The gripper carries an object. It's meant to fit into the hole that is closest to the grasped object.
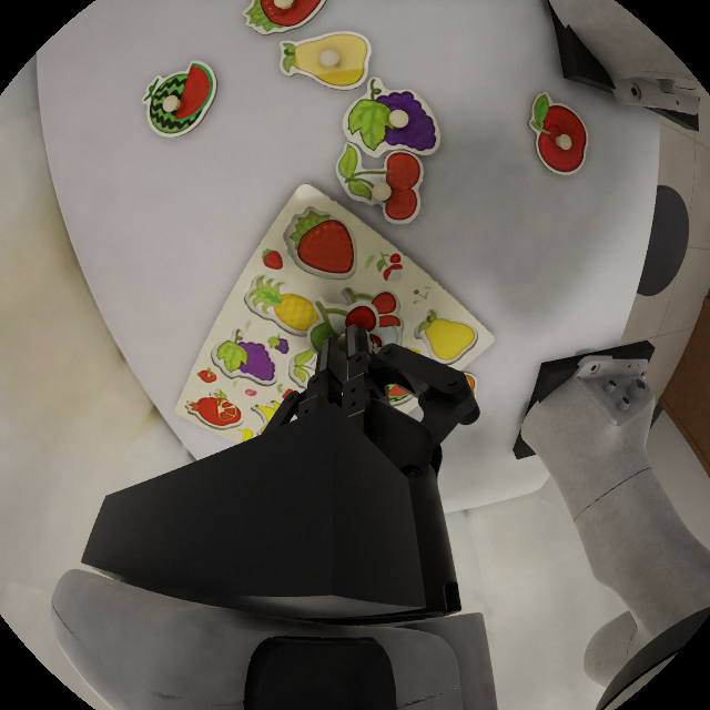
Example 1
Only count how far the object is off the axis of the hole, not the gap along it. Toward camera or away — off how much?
10.1 mm toward the camera.
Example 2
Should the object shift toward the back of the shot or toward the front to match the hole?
Toward the back
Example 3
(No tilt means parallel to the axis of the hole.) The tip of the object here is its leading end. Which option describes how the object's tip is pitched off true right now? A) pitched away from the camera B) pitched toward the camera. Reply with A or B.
A
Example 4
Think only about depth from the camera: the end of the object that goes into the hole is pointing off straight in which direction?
Away from the camera
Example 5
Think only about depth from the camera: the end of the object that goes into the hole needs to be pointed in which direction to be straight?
Toward the camera
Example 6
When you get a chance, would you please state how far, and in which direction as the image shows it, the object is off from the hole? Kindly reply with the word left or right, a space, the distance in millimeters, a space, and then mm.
left 20.0 mm
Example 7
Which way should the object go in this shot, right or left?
It should go right.
